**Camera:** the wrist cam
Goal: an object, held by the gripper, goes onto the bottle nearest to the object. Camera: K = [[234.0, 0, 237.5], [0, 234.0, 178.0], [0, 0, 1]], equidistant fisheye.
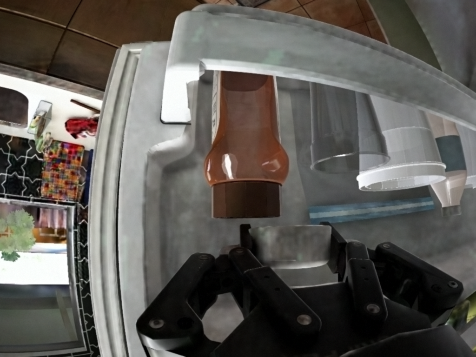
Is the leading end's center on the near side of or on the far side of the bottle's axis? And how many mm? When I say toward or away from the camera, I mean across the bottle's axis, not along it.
Can't tell exactly from this view: somewhere between 20.0 mm to the near side and 11.0 mm to the far side. I'd look again from closer, or from another side.
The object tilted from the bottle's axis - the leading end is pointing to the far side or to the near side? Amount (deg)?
6° to the far side
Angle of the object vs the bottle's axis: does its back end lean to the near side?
Yes
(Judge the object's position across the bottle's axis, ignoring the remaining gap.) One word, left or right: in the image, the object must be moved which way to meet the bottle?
left
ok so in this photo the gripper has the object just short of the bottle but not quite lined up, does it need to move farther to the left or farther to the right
farther to the left
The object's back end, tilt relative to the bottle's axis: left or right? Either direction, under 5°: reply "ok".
ok
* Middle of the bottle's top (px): (246, 217)
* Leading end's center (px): (289, 228)
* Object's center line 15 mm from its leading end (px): (290, 251)
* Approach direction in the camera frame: [-0.01, -0.98, 0.18]
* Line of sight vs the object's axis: 87°
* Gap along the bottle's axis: 7.8 mm
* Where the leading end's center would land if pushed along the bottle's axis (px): (289, 216)
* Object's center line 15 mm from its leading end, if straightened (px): (290, 251)
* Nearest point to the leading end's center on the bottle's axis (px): (246, 229)
